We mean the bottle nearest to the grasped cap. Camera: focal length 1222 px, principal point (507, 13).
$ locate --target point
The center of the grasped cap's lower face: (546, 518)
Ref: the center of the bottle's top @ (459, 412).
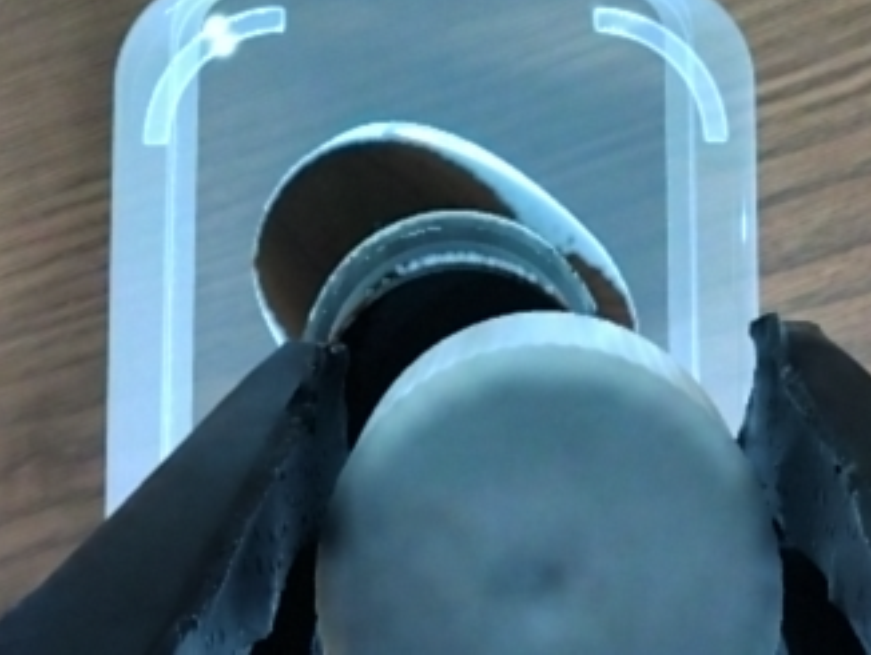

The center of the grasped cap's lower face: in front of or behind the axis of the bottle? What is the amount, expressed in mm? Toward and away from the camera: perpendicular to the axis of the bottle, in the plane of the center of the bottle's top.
Behind, 6 mm
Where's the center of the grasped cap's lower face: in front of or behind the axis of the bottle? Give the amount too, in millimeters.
Behind, 6 mm
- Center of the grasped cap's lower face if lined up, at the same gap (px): (463, 456)
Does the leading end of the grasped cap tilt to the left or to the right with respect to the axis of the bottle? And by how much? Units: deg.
Right, 4°
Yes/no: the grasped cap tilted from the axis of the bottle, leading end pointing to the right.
Yes
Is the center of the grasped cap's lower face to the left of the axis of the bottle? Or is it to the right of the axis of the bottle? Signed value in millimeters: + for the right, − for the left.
5
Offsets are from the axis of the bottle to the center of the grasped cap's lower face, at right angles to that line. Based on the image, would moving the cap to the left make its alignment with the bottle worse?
No
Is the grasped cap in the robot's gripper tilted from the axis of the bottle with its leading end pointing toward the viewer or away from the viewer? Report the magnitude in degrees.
Away, 5°
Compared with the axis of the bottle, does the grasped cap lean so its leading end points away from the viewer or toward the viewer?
Away
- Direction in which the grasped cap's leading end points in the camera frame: [0.03, 0.11, 0.99]
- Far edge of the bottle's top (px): (486, 561)
